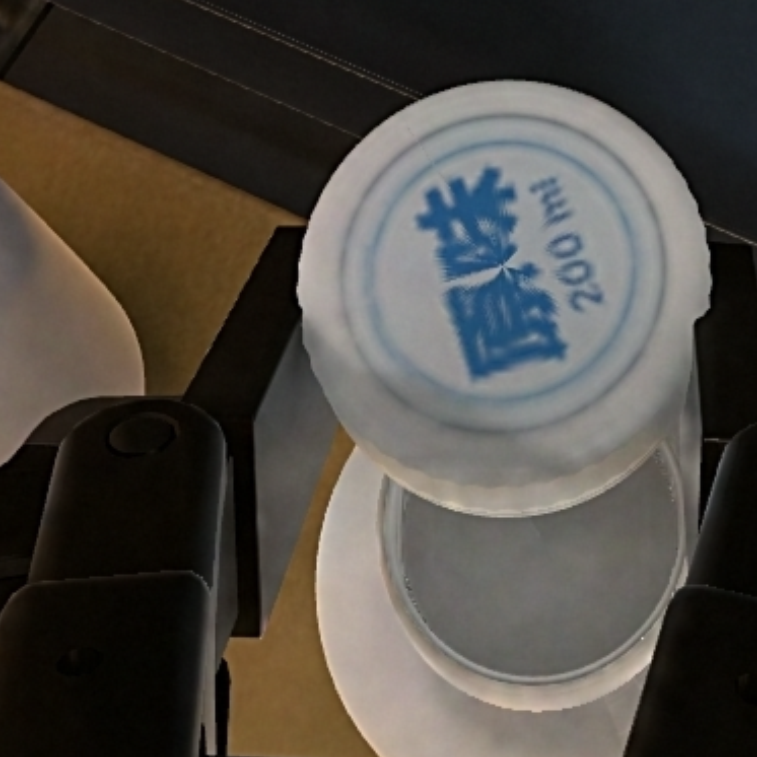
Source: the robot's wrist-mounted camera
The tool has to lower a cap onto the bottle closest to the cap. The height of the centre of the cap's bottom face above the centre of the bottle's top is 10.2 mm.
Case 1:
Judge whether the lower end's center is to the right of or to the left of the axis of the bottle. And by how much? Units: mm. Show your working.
Lower end at [512, 314], bottle at [536, 515]
Gap along the axis ≈ 10.2 mm
Pushed straight on, it lands at [516, 339]
Its miss has a component of 23.5 px left
Scale that way ≈ 9.4 px/mm
Offset = 23.5 / 9.4 = 2.5 mm
Final answer: 2.5 mm left

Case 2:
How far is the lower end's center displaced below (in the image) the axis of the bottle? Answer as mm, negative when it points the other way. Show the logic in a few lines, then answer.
Lower end at [512, 314], bottle at [536, 515]
Gap along the axis ≈ 10.2 mm
Pushed straight on, it lands at [516, 339]
Its miss has a component of 175.9 px toward the top of the picture
Scale that way ≈ 9.69 px/mm
Offset = 175.9 / 9.69 = 18.2 mm
Final answer: -18.2

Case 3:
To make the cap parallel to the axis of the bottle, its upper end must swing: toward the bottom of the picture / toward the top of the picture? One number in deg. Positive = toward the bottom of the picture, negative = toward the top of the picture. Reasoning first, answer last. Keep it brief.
Lower end at [512, 314]
10 mm back along its center line: [507, 286]
If it were straight, that would be at [508, 286]
The difference has a component of 0.2 px toward the bottom of the picture
At about 10.09 px/mm, that's 0.2 / 10.09 = 0.0 mm
Its upper end leans asin(0.0 / 10) = 0° that way
Final answer: 0

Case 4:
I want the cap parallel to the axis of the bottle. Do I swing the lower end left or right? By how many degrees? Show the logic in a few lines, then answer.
Lower end at [512, 314]
10 mm back along its center line: [507, 286]
If it were straight, that would be at [508, 286]
The difference has a component of 0.9 px left
At about 10.23 px/mm, that's 0.9 / 10.23 = 0.1 mm
Its upper end leans asin(0.1 / 10) = 1° that way, so its lower end points right
Final answer: 1° left

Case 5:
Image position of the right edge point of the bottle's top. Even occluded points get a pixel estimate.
[698, 515]

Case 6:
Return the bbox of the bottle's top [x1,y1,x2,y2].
[374, 352, 696, 693]

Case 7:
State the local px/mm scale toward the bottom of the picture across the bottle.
10.2

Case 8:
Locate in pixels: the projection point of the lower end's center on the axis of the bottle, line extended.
[533, 499]

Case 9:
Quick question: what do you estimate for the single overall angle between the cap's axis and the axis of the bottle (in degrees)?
0
